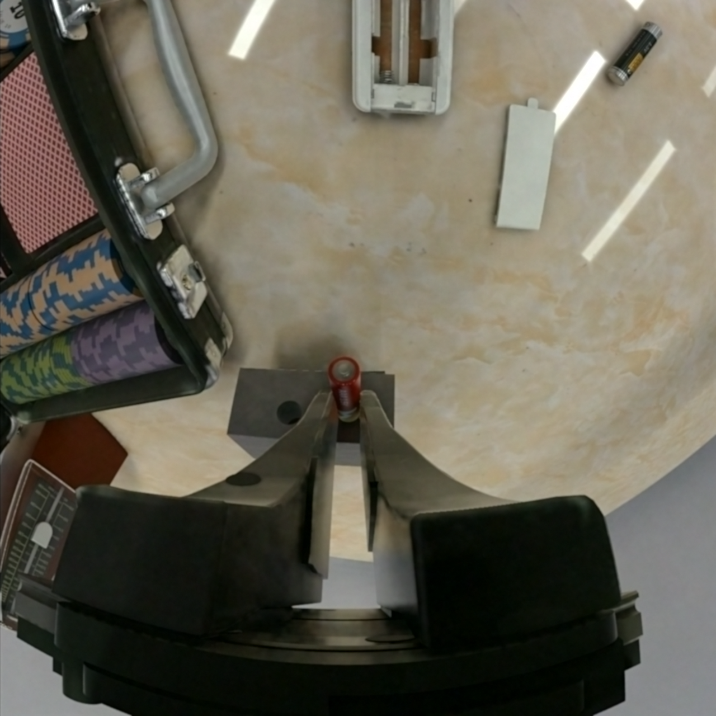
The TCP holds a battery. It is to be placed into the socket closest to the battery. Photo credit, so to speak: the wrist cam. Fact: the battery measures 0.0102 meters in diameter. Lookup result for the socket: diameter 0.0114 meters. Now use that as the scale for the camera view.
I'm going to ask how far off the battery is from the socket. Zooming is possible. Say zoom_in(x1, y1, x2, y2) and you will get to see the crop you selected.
zoom_in(290, 340, 420, 470)
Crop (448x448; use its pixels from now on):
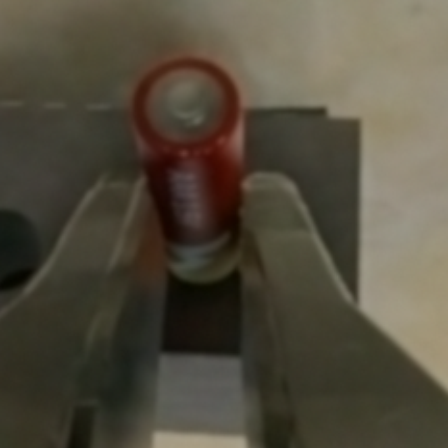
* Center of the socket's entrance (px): (284, 265)
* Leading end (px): (202, 244)
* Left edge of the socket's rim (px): (238, 266)
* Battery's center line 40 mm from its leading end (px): (187, 117)
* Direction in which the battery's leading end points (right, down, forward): [0.01, 0.43, 0.90]
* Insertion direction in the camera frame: [0.02, 0.49, 0.87]
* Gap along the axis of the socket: 0.003 m
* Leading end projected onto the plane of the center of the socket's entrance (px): (203, 252)

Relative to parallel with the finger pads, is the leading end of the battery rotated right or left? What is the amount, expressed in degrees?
0 deg

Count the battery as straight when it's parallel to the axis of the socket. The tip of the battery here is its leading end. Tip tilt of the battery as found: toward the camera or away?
As found, the tip is tilted 4° away from the camera.

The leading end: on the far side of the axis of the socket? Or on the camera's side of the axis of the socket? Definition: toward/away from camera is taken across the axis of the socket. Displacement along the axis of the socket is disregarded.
Far side

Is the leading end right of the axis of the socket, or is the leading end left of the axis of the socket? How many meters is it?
Left, 0.010 m

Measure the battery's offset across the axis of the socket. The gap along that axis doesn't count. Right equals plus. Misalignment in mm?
-10 mm
